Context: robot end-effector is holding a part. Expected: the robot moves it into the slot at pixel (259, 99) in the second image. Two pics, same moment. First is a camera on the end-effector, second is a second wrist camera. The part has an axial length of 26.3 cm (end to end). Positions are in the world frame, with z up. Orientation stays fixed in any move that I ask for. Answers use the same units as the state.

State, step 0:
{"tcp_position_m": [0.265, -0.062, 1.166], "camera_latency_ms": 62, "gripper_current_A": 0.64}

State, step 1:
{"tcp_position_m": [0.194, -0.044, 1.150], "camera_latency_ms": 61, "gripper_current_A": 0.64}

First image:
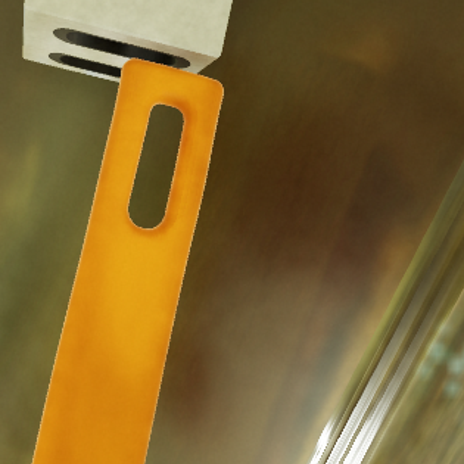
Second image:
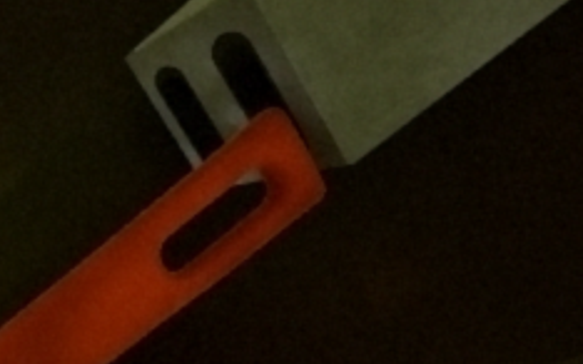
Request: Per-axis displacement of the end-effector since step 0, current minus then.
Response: [-0.071, 0.018, -0.016]
